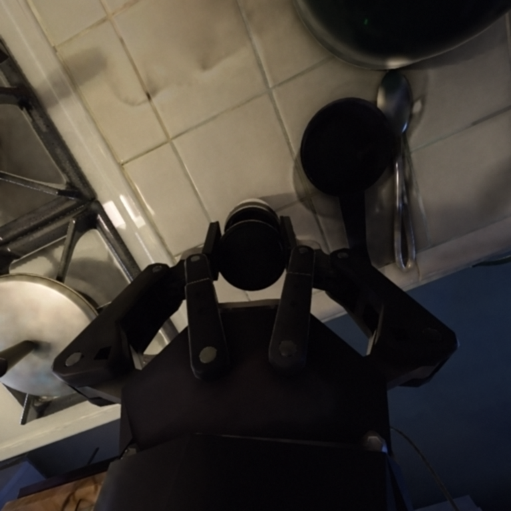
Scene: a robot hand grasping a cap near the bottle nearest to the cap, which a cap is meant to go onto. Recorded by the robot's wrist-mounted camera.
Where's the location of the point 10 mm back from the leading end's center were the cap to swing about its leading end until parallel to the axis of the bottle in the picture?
x=251, y=257
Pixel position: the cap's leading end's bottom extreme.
x=252, y=284
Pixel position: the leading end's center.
x=252, y=253
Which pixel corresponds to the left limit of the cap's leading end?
x=219, y=253
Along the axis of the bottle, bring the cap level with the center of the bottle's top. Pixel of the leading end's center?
x=252, y=250
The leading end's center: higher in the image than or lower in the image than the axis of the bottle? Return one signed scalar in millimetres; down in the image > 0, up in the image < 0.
+10.4
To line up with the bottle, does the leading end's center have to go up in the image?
Yes
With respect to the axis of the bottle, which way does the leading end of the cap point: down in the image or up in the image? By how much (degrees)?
Down, 4°
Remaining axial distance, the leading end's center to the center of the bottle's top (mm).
Unclear when looking along the axis: roughly 0 to 13 mm. A look from the side would help.
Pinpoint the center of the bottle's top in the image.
x=252, y=236
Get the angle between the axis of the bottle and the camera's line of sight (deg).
11°
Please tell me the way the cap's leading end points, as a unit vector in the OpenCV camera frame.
[0.01, -0.21, 0.98]
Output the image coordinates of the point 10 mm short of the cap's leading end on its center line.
x=251, y=256
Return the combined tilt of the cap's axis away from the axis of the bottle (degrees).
4°
